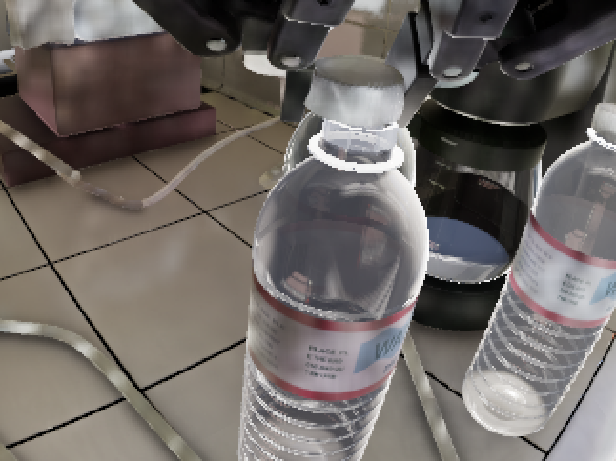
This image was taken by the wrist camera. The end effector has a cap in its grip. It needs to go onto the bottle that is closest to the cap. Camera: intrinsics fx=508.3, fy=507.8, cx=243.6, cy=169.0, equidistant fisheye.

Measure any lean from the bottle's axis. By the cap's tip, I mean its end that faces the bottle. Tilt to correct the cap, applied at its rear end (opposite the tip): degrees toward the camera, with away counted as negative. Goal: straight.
-4.4°
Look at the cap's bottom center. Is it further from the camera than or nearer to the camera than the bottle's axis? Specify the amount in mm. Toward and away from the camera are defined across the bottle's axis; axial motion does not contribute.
Nearer, 8 mm
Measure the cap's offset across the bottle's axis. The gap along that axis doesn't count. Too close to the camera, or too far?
Too close.
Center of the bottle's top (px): [360, 117]
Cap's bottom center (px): [352, 105]
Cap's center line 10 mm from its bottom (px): [356, 74]
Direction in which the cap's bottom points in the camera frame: [-0.03, 0.86, 0.50]
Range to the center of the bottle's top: 16.3 cm
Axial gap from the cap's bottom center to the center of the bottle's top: 6 mm
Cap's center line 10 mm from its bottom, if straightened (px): [356, 73]
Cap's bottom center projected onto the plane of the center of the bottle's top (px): [350, 124]
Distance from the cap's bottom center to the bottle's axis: 9 mm
